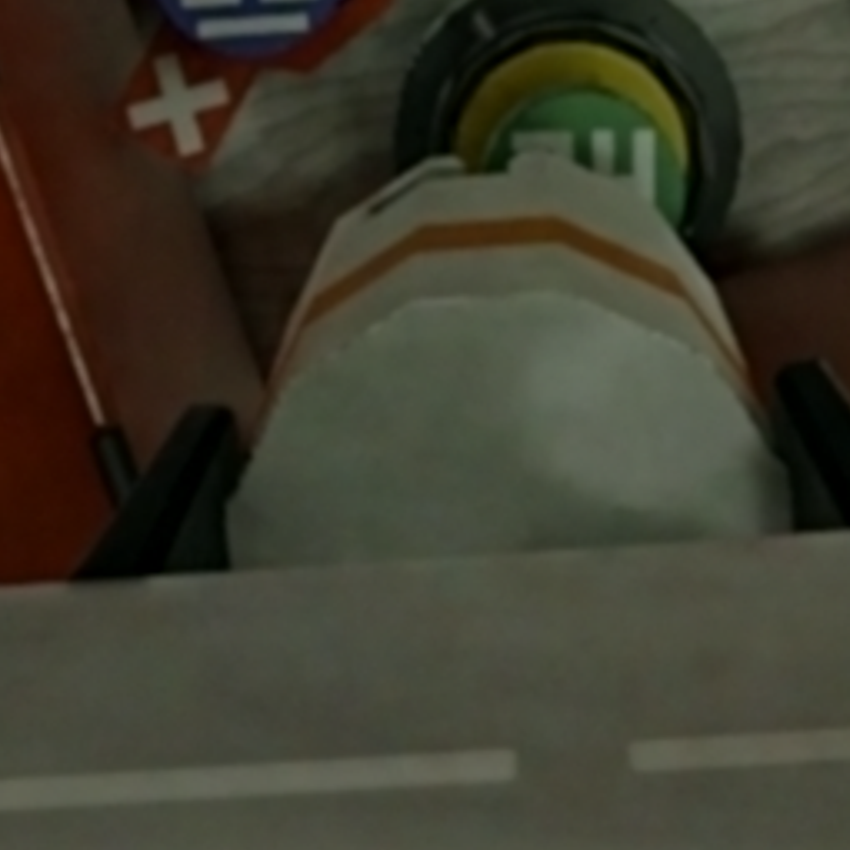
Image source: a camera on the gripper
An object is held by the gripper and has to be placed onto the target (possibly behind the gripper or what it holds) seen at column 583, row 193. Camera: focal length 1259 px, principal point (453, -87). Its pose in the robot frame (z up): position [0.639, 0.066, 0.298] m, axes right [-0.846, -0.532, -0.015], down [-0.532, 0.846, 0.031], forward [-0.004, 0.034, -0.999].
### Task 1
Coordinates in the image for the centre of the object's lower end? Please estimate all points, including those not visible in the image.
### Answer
(504, 355)

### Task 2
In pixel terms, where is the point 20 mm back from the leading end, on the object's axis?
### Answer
(507, 428)

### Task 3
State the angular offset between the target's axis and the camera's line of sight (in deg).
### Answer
15.1

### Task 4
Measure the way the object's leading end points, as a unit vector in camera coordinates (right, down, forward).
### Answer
[0.03, -0.13, 0.99]

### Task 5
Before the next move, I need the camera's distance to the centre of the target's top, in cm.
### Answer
21.1 cm

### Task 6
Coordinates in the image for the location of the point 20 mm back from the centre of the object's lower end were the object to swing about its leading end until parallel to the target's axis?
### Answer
(508, 413)

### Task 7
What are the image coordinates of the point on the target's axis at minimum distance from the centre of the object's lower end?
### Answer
(594, 225)

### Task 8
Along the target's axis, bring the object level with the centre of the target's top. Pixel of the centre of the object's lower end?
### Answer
(501, 311)

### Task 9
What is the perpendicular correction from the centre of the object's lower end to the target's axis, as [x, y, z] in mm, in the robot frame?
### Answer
[-0.8, -23.5, 0.0]

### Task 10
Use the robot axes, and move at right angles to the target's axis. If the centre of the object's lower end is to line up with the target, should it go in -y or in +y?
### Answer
-y

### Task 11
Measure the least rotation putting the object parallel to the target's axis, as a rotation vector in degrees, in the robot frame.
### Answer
[5, 2, 0]

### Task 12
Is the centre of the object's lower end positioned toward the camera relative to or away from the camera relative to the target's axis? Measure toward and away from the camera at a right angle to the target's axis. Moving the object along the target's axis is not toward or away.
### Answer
away

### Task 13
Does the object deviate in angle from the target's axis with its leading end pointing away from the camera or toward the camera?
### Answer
toward

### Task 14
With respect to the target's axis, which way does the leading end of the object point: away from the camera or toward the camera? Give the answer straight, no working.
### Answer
toward

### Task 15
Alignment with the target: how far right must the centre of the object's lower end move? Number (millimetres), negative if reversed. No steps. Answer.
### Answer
16.6

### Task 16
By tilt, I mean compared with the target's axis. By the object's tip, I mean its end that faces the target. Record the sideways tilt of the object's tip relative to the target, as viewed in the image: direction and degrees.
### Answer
Right, 1.7°

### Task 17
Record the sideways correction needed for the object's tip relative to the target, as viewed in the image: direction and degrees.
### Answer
Left, 1.7°

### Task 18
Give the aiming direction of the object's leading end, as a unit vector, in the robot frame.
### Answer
[0.04, -0.09, -1.00]
